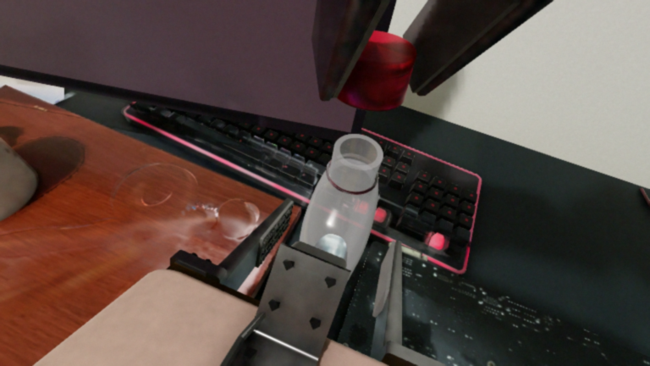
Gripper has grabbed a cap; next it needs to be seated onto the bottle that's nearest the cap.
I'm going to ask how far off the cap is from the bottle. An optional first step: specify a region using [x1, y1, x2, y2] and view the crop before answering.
[270, 10, 450, 190]
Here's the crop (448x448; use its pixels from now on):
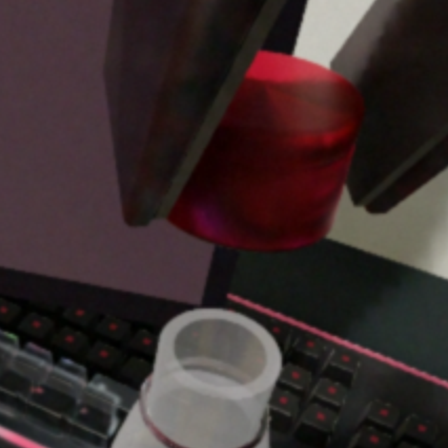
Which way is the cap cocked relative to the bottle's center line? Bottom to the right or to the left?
right
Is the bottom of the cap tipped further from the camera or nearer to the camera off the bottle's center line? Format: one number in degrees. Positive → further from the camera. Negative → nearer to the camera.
-4
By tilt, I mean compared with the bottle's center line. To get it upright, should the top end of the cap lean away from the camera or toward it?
toward
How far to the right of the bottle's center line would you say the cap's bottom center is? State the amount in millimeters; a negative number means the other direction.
-3
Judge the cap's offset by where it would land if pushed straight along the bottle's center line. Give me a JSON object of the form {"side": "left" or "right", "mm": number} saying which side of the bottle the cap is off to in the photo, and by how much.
{"side": "left", "mm": 3}
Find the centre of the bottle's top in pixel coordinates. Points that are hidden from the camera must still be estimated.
[220, 351]
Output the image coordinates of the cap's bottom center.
[244, 199]
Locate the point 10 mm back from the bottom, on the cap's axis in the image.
[255, 139]
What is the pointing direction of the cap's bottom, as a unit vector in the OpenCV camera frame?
[-0.07, 0.67, 0.74]
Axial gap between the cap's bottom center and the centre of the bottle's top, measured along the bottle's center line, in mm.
35 mm
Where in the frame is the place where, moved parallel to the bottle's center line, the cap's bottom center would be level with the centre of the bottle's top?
[205, 349]
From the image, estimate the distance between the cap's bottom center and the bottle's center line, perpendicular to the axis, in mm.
3
